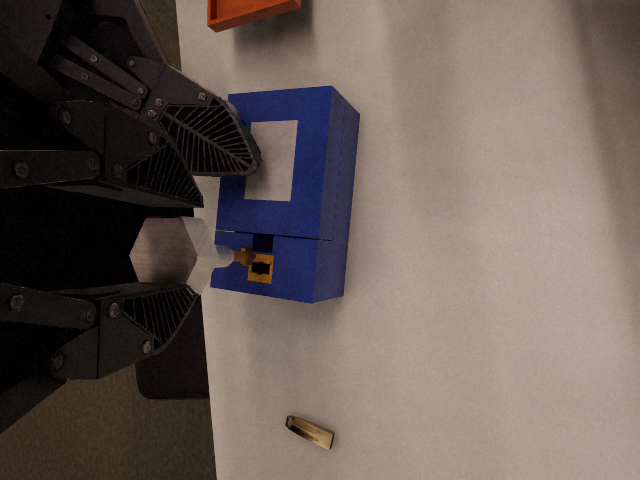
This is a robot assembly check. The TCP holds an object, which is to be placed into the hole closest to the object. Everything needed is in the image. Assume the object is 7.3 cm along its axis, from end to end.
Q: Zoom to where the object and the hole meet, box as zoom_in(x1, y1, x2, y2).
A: zoom_in(210, 200, 310, 300)
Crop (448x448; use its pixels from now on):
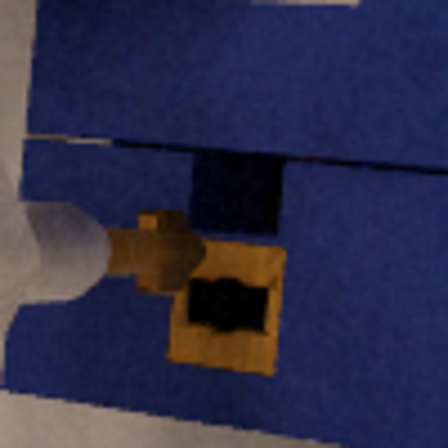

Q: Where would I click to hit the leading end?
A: [197, 251]

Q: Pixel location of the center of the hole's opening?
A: [225, 305]

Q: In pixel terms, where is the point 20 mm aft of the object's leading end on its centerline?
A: [107, 251]

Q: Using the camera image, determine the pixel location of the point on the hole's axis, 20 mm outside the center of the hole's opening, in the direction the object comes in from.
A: [141, 307]

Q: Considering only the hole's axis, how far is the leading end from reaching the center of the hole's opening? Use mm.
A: 9.3 mm

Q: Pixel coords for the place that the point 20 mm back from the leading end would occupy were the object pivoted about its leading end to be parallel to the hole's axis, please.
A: [108, 249]

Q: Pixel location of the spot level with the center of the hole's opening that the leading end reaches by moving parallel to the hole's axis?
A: [234, 251]

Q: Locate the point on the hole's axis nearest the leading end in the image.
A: [187, 306]

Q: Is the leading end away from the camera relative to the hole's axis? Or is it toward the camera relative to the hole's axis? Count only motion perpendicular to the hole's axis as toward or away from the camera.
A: Toward

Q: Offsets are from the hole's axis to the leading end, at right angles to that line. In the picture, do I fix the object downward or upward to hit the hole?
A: Fix it downward in the picture.

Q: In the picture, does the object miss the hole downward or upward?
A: It misses upward in the picture.

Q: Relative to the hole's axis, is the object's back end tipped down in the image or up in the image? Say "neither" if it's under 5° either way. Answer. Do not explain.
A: neither
